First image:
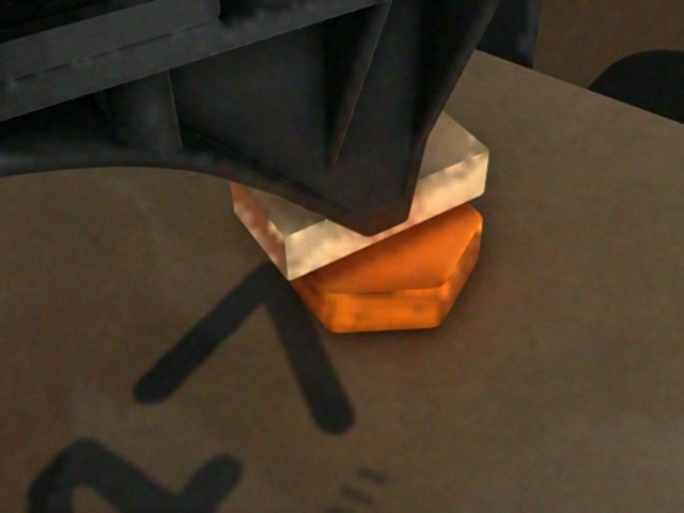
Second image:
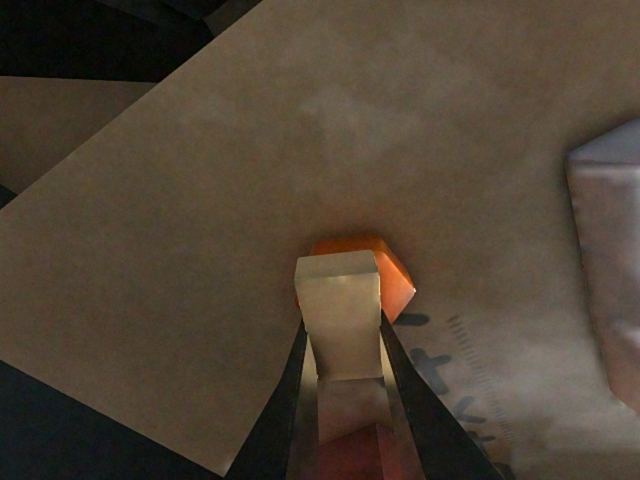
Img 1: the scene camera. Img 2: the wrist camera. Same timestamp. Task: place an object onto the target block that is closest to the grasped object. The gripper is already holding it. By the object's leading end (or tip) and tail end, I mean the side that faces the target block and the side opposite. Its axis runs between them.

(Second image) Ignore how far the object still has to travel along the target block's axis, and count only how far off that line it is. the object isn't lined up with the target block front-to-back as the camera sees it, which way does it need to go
forward, toward the camera
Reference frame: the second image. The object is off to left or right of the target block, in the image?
Left
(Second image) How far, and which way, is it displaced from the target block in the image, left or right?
5.5 mm left
